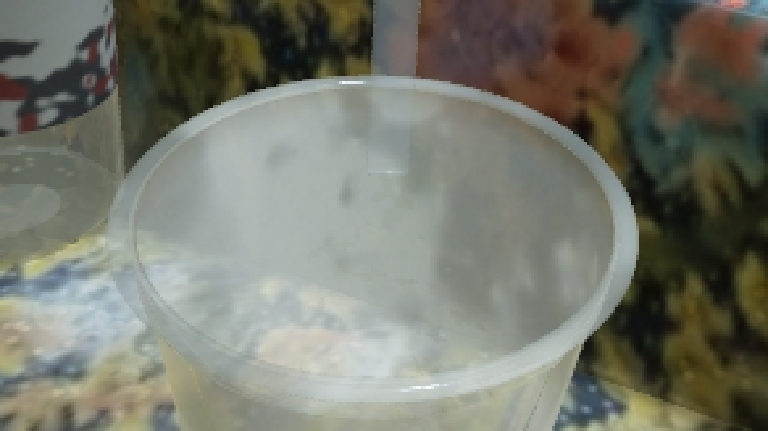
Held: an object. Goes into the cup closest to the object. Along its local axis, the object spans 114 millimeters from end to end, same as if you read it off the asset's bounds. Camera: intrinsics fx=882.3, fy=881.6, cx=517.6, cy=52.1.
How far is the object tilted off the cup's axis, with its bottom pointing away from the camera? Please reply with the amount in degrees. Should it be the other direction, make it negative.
-14
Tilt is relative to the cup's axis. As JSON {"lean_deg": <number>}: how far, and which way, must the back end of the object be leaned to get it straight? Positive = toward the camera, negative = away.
{"lean_deg": 14}
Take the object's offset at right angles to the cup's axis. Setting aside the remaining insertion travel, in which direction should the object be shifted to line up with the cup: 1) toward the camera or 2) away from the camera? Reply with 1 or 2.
1
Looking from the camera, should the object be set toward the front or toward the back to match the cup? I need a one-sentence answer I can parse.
It should be set toward the front.
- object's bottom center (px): [387, 174]
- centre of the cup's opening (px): [385, 194]
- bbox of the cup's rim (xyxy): [133, 82, 615, 375]
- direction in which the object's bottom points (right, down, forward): [-0.08, 0.97, 0.21]
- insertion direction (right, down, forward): [-0.11, 0.89, 0.44]
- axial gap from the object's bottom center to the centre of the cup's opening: 2 mm
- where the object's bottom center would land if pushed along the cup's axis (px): [386, 183]
